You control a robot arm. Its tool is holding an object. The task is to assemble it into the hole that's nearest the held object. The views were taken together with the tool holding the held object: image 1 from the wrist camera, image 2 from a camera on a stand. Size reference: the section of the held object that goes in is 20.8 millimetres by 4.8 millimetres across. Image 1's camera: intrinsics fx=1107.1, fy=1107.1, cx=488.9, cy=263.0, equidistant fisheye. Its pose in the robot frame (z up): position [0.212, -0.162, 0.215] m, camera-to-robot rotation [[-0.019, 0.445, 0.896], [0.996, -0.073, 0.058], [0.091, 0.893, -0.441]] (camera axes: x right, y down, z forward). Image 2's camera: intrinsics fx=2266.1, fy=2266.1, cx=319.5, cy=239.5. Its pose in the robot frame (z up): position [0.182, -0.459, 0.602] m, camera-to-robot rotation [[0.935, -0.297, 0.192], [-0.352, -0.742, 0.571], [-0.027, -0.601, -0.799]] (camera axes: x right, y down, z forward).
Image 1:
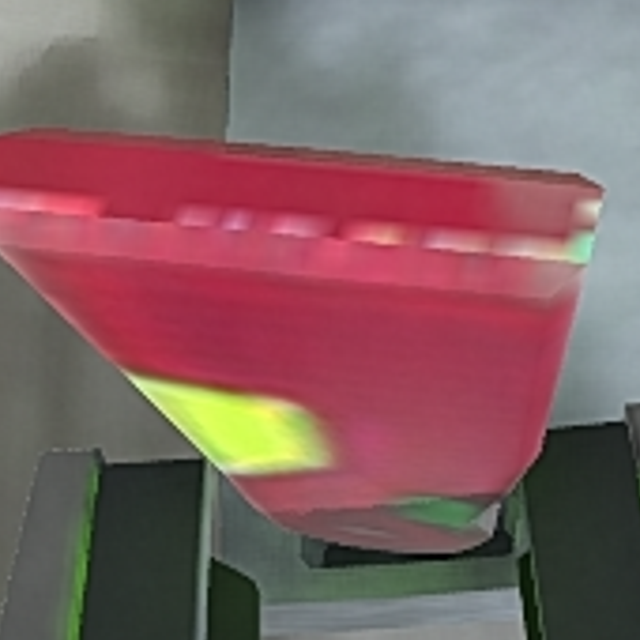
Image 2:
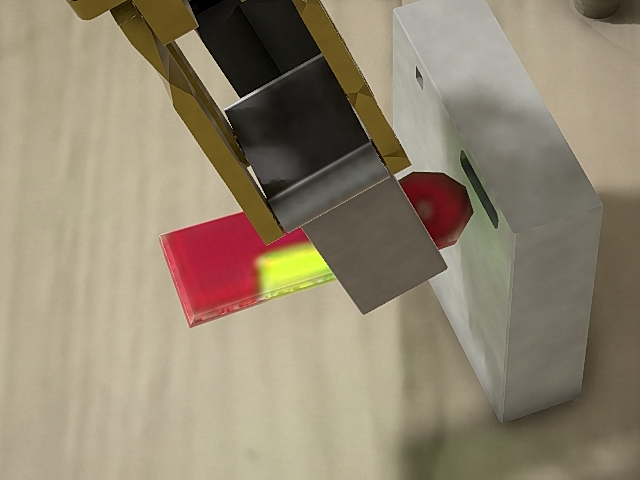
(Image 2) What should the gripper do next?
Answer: Tilt the object's rear end 3° away from the camera, pivoting on its leading end. Turn it 10° counterclockwise, as seen from its rear end. Move the object 1.5 mm up in the image and 1.5 mm away from the camera. Then guide it straight in.
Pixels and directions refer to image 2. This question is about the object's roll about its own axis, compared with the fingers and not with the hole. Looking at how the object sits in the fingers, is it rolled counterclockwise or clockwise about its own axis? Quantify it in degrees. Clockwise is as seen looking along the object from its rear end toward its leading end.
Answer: 11° clockwise
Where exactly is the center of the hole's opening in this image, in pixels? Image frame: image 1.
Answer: (410, 531)
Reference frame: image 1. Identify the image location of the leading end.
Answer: (387, 528)
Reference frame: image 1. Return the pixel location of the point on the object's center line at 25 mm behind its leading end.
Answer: (364, 473)
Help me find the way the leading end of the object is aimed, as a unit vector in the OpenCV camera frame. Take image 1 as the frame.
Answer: [-0.02, 0.39, 0.92]
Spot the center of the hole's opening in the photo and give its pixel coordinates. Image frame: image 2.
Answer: (479, 189)
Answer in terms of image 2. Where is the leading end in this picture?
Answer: (469, 199)
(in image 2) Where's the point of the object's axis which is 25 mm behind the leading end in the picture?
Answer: (368, 228)
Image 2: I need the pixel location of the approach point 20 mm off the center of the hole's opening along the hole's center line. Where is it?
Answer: (398, 214)
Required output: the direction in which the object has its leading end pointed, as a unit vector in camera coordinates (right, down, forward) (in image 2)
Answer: [0.93, -0.26, 0.24]
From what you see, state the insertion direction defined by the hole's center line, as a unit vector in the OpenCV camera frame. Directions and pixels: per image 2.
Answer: [0.94, -0.30, 0.19]
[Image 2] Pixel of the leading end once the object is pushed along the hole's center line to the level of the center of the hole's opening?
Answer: (482, 195)
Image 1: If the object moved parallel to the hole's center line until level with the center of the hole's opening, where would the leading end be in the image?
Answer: (389, 535)
